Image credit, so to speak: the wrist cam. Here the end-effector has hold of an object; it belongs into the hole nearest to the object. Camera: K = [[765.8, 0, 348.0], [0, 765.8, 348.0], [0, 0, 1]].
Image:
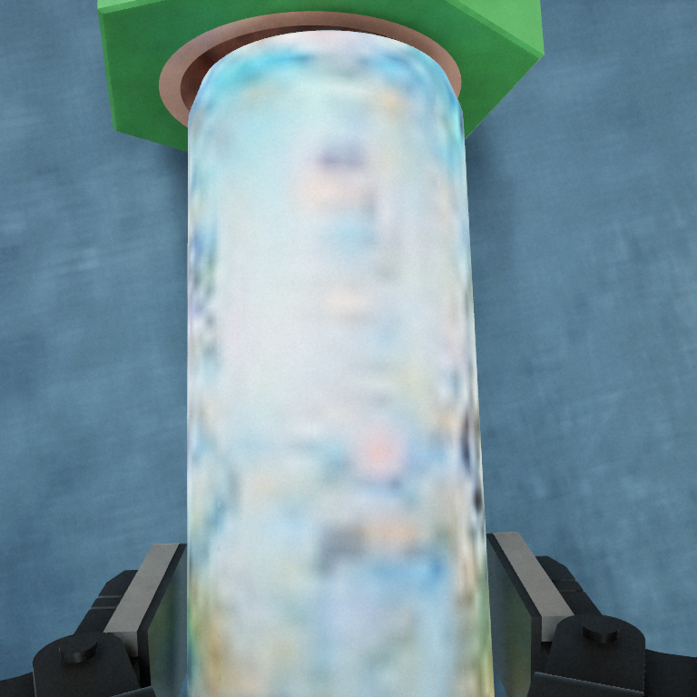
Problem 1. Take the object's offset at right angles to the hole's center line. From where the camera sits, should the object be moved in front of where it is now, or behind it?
behind
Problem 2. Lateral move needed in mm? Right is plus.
-3.0 mm
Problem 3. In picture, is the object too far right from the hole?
Yes
